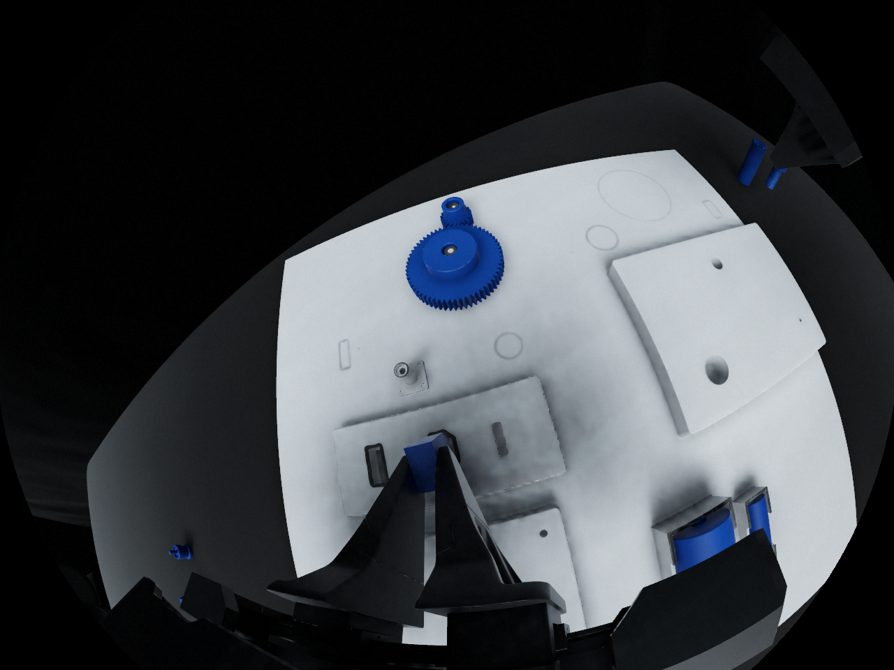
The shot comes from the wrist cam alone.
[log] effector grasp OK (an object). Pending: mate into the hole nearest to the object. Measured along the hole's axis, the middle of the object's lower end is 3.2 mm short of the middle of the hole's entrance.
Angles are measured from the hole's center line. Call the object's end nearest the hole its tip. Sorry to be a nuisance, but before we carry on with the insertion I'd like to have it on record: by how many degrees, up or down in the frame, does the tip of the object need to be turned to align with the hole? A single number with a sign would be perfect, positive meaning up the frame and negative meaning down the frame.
-20°
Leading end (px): (442,450)
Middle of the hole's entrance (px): (444,451)
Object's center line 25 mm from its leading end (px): (426,467)
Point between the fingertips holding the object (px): (428,457)
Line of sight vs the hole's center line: 14°
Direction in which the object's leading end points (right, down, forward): [0.25, 0.08, 0.96]
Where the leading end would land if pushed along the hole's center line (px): (444,451)
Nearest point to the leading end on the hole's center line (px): (442,451)
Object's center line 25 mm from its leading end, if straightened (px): (427,447)
